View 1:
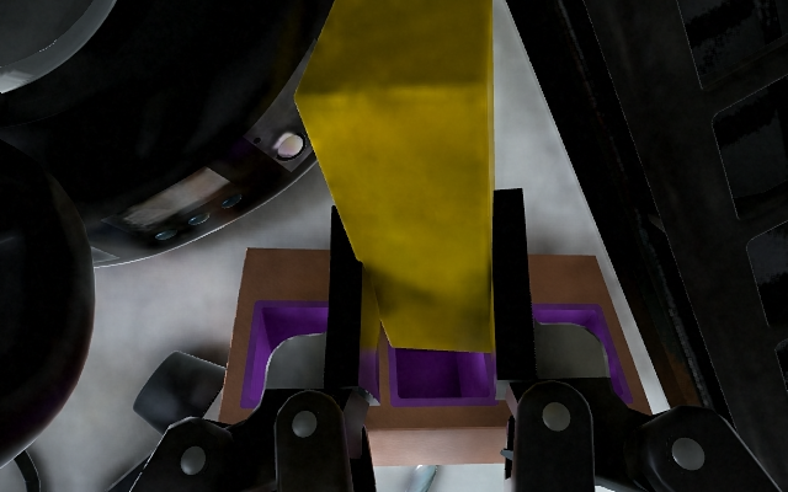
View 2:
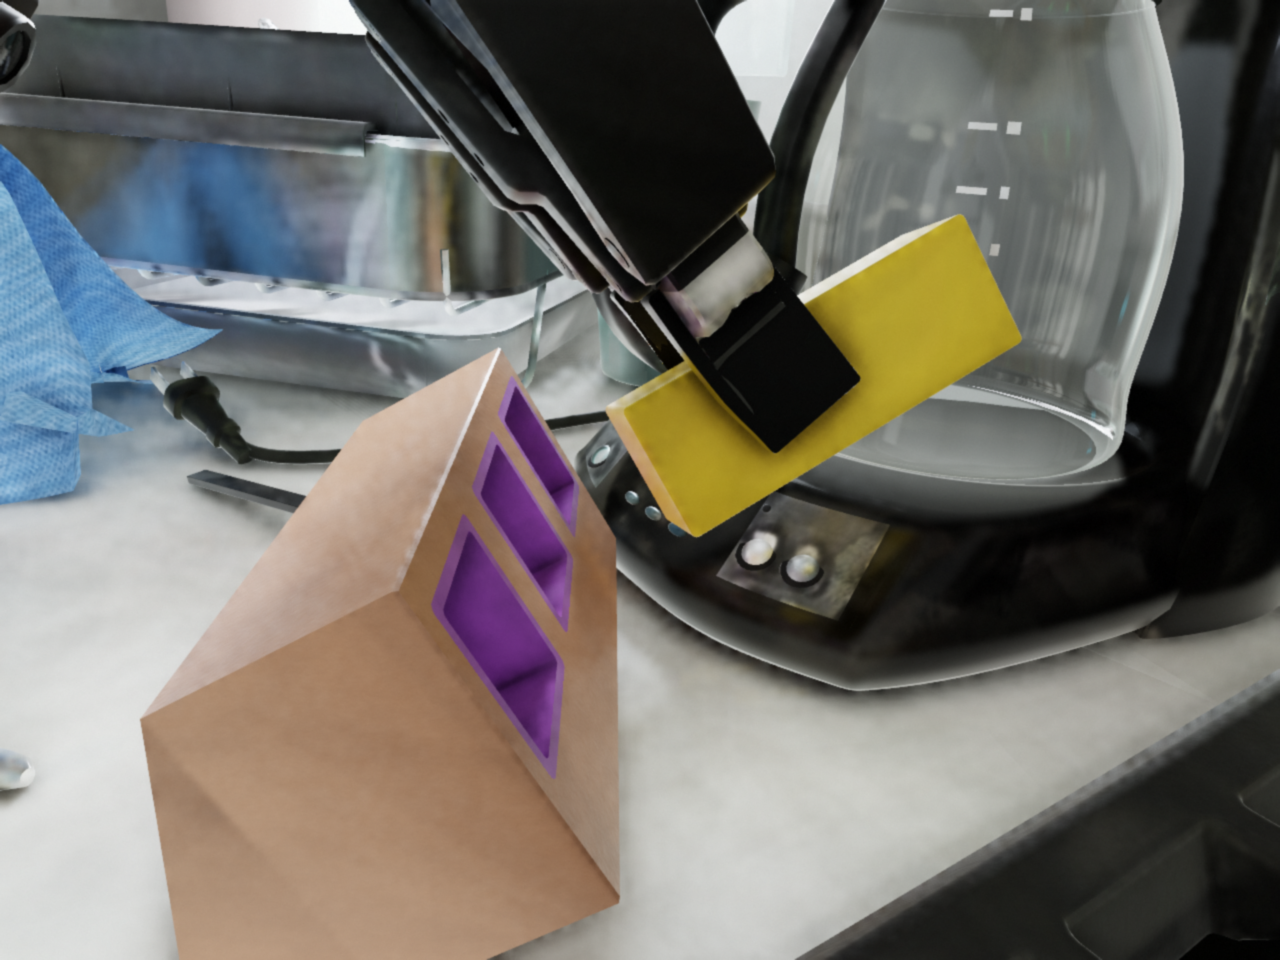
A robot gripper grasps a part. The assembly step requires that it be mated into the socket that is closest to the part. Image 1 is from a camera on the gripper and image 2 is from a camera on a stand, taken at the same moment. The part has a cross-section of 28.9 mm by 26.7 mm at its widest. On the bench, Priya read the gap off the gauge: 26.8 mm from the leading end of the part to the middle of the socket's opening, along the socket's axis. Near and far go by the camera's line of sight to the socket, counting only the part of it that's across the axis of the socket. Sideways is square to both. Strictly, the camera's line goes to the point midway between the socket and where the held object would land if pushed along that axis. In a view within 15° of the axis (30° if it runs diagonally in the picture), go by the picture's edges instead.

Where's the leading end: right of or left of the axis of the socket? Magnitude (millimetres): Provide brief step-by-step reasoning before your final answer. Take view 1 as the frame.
Leading end at (445, 303), socket at (439, 350)
Gap along the axis ≈ 26.8 mm
Pushed straight in, it lands at (429, 345)
Its miss has a component of 11.0 px left
Scale that way ≈ 3.19 px/mm
Offset = 11.0 / 3.19 = 3.4 mm
Answer: 3.4 mm left
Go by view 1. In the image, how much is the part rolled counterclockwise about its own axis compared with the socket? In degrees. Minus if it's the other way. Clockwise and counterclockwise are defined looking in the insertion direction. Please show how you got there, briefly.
Across its leading end, its midline runs from (397, 301) to (495, 304)
Matched to the socket, that would run from (397, 309) to (494, 296)
So it's rolled about 11° clockwise
Answer: -11
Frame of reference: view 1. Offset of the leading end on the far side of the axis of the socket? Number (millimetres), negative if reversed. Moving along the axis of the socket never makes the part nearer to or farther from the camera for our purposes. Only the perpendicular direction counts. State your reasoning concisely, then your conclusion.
View 1: leading end at (445, 303), socket at (439, 350)
View 2: leading end at (646, 470), socket at (527, 527)
Let g be the gap along the axis, d the offset away from view 1's camera, and s the offset to the right in view 1
s ≈ -3.5 mm
In view 1 it looks 12.4 mm out along the axis: 0.46 g + 0.89 d + 0.02 s = 12.4
In view 2 it looks 26.7 mm out along the axis: 0.96 g - 0.02 d - 0.28 s = 26.7
Solving: g = 26.8 mm, d = 0.2 mm
Answer: 0.2
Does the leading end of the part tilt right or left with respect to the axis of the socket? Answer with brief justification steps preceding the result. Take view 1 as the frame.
Leading end at (445, 303)
50 mm back along its center line: (422, 170)
If it were straight, that would be at (493, 171)
The difference has a component of 65.9 px left
At about 5.16 px/mm, that's 65.9 / 5.16 = 12.8 mm
Its rear end leans asin(12.8 / 50) = 15° that way, so its leading end points right
Answer: Right
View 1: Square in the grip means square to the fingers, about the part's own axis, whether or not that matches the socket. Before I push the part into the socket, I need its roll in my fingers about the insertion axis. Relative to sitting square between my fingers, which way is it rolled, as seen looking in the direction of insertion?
Clockwise
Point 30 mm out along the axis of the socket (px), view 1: (459, 302)
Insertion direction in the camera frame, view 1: [-0.10, 0.60, 0.79]
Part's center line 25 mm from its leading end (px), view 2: (749, 409)
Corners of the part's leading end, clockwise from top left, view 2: (602, 407), (622, 409), (695, 540), (667, 521)
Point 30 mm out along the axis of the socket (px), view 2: (657, 462)
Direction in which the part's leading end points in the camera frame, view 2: [-0.86, 0.51, -0.11]
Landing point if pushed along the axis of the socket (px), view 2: (533, 527)
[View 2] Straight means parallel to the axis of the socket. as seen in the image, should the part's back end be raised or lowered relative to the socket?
it should be lowered.
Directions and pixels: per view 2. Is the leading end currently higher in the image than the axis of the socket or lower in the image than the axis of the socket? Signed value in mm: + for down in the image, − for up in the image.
0.5
